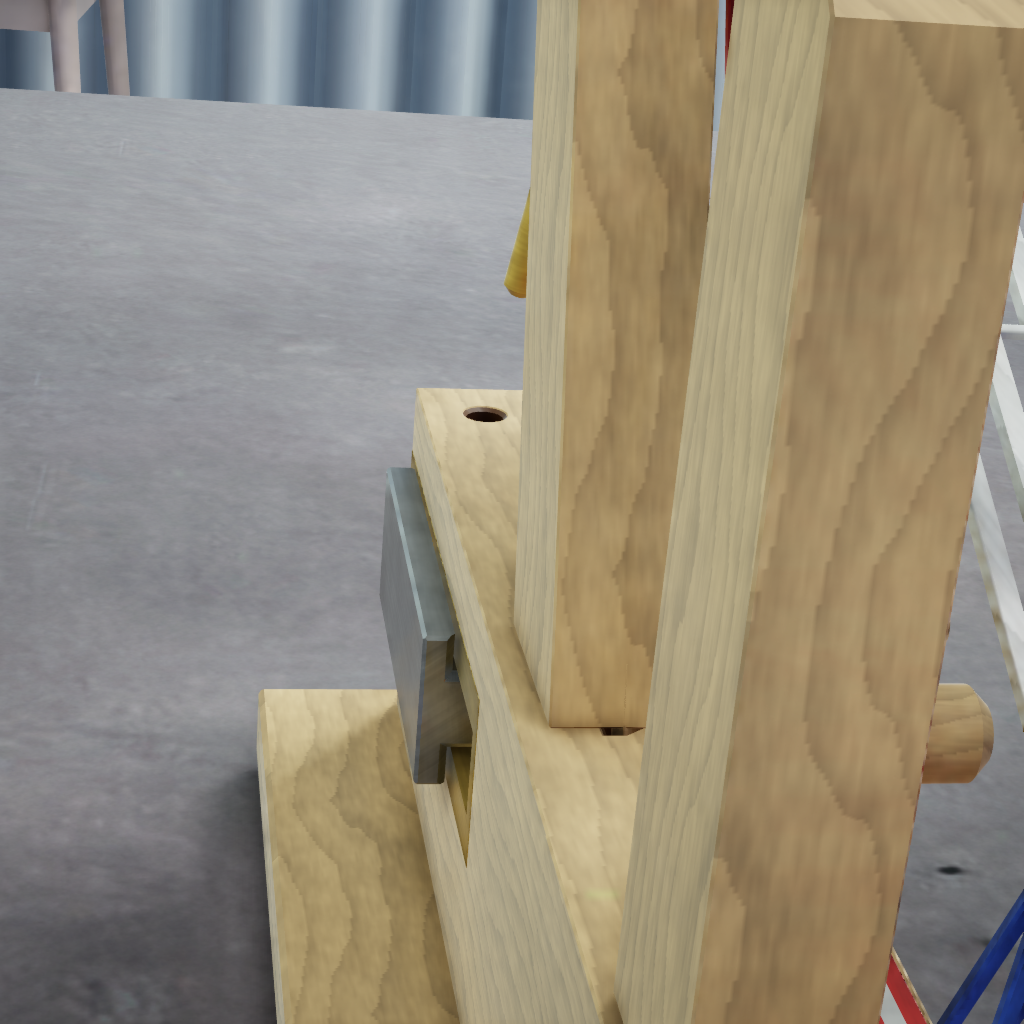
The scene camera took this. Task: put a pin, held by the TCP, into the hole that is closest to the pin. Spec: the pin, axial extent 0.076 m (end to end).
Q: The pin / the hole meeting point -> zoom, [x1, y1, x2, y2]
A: [380, 210, 640, 470]
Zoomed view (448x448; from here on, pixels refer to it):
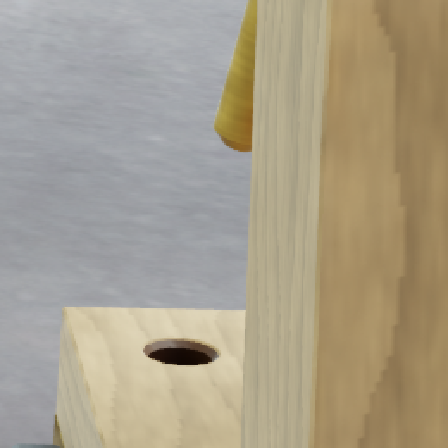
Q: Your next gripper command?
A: Tilt the pin's rear end 10° to the left and 5° further from the camera, pivoting on its leading end. Shift the pin 4 mm to the left and 2 mm nearer to the camera. Then push it straight in.
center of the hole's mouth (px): (180, 351)
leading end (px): (238, 144)
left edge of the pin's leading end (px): (209, 137)
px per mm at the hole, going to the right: 9.8
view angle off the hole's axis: 70°
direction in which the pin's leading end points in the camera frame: [-0.25, 0.85, 0.45]
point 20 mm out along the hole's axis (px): (194, 165)
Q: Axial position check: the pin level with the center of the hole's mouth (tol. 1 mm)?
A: no
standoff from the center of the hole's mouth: 22 mm
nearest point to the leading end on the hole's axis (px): (196, 148)
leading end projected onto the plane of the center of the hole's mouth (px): (222, 346)
